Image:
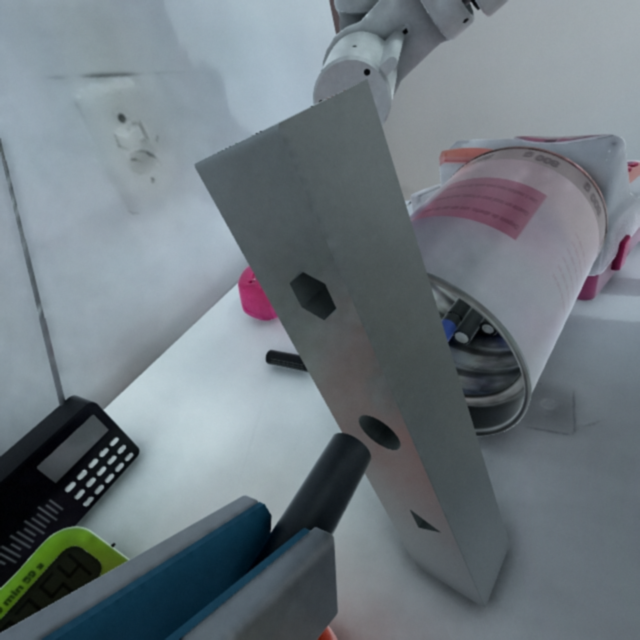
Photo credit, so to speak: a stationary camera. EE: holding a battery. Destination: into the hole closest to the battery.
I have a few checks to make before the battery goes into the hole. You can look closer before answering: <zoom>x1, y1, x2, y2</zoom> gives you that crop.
<zoom>250, 330, 480, 560</zoom>
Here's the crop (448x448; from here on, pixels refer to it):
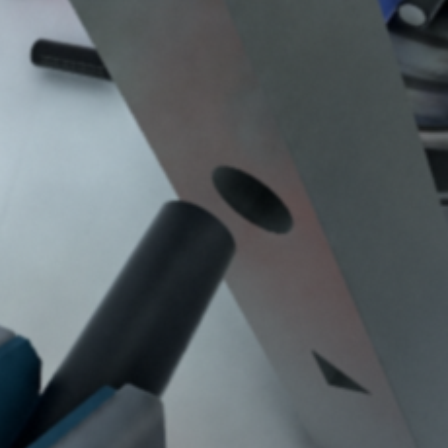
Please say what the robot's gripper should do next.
Tilt the battery's tail end 5.4 degrees left and 7.7 degrees away from the camera, pivoting on its leading end. Move the battery 4.4 mm right and 4.3 mm away from the camera. Then push it straight in.
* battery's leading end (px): x=202, y=222
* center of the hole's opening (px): x=251, y=200
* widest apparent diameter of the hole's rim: 98 px
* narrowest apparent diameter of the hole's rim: 39 px
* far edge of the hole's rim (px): x=239, y=214
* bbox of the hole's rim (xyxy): [211, 165, 293, 233]
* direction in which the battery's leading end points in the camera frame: [0.51, -0.57, 0.65]
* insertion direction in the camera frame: [0.61, -0.60, 0.52]
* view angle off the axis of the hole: 65.7 degrees
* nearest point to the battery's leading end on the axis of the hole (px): x=218, y=247
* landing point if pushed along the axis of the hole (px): x=236, y=175
